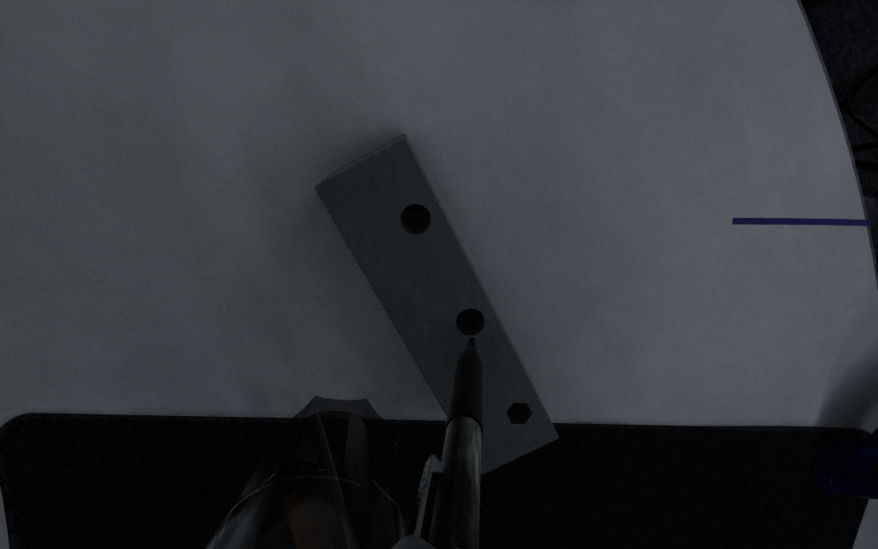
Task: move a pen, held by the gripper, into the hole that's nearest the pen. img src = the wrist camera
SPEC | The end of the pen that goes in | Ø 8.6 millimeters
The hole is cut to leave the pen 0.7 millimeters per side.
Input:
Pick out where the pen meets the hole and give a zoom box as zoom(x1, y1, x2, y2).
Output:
zoom(420, 300, 520, 400)
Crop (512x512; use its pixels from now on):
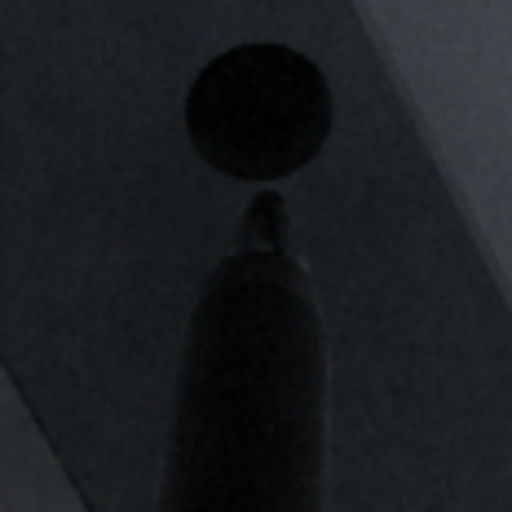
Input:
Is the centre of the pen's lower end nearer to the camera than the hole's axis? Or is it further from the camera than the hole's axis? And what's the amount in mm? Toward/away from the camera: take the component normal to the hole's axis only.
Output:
further, 4.9 mm
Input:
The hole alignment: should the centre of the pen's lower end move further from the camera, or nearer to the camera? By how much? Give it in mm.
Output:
nearer, 4.9 mm
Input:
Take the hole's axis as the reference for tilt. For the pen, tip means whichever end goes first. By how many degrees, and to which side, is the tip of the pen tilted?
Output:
6° to the right
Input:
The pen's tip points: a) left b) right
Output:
b
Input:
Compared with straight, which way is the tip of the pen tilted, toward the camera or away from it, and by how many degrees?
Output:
Away from the camera, 8°
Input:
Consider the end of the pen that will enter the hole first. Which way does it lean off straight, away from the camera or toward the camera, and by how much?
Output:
Away from the camera, 8°
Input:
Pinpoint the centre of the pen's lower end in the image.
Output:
[268, 204]
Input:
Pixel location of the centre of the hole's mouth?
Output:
[259, 112]
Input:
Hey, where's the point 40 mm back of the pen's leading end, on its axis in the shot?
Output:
[247, 434]
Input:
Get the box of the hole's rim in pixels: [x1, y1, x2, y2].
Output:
[185, 42, 332, 181]
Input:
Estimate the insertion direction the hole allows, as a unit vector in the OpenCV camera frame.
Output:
[-0.06, -0.28, 0.96]
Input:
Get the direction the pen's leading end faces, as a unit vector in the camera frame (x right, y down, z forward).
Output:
[0.09, -0.19, 0.98]
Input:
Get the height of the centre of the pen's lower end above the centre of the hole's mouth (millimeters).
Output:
3.9 mm
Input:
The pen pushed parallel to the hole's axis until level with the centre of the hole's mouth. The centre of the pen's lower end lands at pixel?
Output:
[261, 182]
